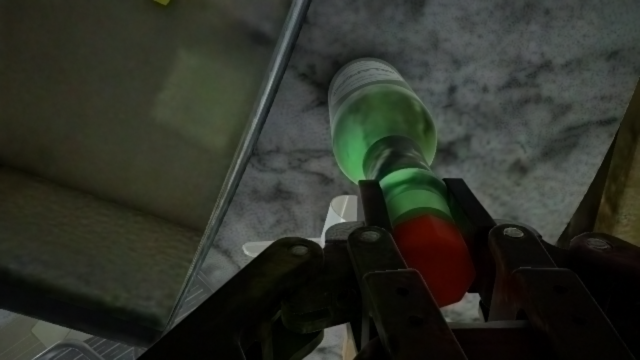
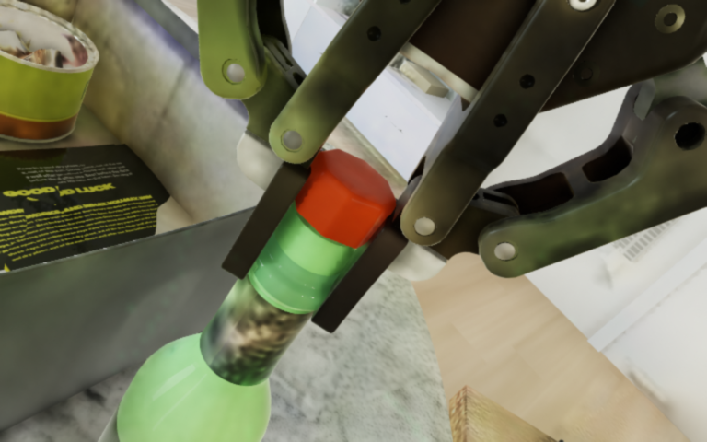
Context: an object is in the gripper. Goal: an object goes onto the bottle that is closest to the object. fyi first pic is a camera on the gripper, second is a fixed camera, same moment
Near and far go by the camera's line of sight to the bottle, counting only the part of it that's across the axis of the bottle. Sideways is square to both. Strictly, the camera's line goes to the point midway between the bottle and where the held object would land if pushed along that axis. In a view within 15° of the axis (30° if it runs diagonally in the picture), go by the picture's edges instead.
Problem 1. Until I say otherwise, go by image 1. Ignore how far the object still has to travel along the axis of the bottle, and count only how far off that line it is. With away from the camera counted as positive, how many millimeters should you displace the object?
-2.4 mm

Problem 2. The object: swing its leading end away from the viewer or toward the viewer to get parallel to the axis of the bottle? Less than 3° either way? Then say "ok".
ok
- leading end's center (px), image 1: (423, 251)
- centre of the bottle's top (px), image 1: (421, 239)
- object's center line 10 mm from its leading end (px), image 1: (431, 270)
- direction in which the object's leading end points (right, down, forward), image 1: [-0.01, -0.40, 0.92]
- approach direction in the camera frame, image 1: [-0.01, -0.41, 0.91]
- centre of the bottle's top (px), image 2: (328, 217)
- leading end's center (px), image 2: (332, 214)
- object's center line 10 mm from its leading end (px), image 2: (352, 186)
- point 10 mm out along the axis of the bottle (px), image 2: (347, 190)
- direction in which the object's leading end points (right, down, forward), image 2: [-0.52, 0.72, 0.46]
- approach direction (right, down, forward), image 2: [-0.52, 0.72, 0.46]
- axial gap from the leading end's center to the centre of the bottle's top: 2.8 mm
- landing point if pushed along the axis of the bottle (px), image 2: (327, 222)
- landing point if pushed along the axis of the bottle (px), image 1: (422, 246)
